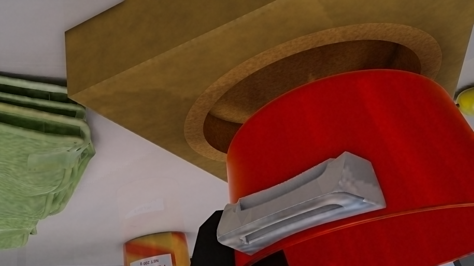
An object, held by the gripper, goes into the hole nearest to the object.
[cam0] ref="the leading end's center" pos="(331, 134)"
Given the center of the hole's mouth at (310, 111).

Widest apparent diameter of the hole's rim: 227 px
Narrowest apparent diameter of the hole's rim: 95 px
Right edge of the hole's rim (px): (420, 73)
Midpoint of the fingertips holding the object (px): (236, 223)
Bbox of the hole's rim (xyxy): [203, 40, 421, 157]
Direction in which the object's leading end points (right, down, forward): [-0.15, -0.84, 0.52]
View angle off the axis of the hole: 65°
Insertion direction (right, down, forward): [-0.22, -0.88, 0.42]
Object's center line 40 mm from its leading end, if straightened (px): (370, 240)
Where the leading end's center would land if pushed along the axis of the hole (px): (321, 106)
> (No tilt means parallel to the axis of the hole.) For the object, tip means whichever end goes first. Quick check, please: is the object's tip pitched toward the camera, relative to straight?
No
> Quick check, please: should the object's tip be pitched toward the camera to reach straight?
Yes
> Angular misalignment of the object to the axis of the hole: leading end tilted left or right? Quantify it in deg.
Right, 1°
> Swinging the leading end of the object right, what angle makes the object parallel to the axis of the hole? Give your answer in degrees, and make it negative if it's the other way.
-1
